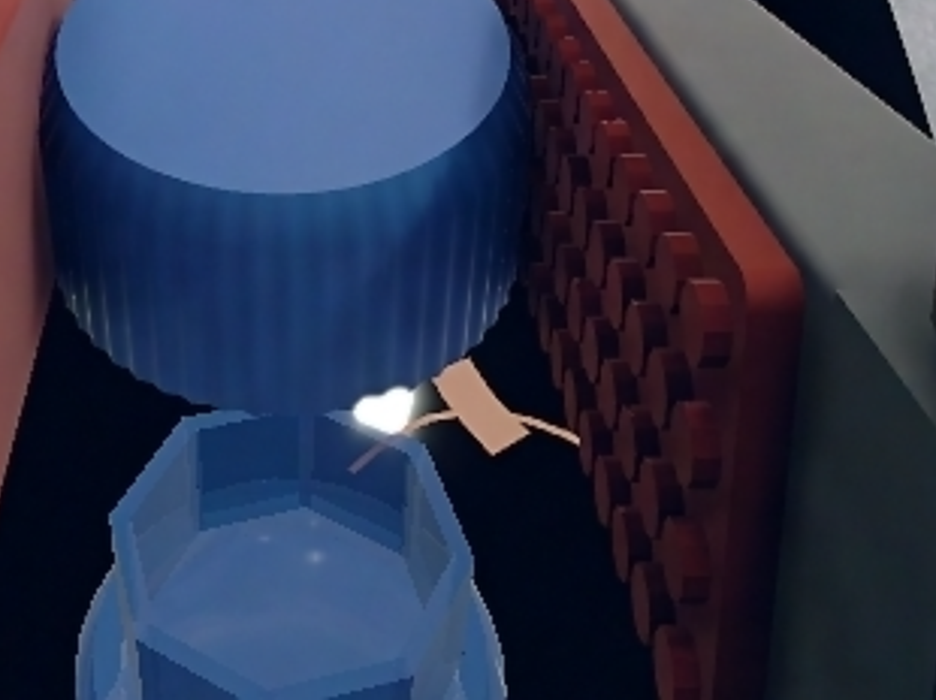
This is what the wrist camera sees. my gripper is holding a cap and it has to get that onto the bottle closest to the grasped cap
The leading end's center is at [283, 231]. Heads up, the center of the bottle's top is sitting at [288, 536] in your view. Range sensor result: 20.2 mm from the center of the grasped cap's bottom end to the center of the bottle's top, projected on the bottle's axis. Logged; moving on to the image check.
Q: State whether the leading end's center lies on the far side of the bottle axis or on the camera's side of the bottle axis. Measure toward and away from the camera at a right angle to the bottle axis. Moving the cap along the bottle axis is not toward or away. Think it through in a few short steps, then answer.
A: Leading end at [283, 231], bottle at [288, 536]
Gap along the axis ≈ 20.2 mm
Pushed straight on, it lands at [284, 427]
Its miss has a component of 109.1 px away from the camera
Scale that way ≈ 11.96 px/mm
Offset = 109.1 / 11.96 = 9.1 mm
Answer: Far side
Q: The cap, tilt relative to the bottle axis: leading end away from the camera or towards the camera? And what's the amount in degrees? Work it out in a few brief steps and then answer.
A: If it were straight, the cap would be seen about 45° from end-on
It's seen about 46° from end-on
Its top leans 46 - 45 = 1° away from the camera, so its leading end points towards the camera
Answer: Towards, 1°
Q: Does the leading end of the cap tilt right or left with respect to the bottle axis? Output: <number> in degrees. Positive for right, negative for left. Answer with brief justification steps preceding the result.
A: Leading end at [283, 231]
10 mm back along its center line: [282, 114]
If it were straight, that would be at [283, 116]
The difference has a component of 1.2 px left
At about 16.14 px/mm, that's 1.2 / 16.14 = 0.1 mm
Its top leans asin(0.1 / 10) = 1° that way, so its leading end points right
Answer: 1
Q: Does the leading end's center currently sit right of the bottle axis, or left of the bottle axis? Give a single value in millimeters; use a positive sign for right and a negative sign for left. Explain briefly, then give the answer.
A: Leading end at [283, 231], bottle at [288, 536]
Gap along the axis ≈ 20.2 mm
Pushed straight on, it lands at [284, 427]
Its miss has a component of 4.7 px left
Scale that way ≈ 14.1 px/mm
Offset = 4.7 / 14.1 = 0.3 mm
Answer: -0.3
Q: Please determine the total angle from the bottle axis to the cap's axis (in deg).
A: 1°
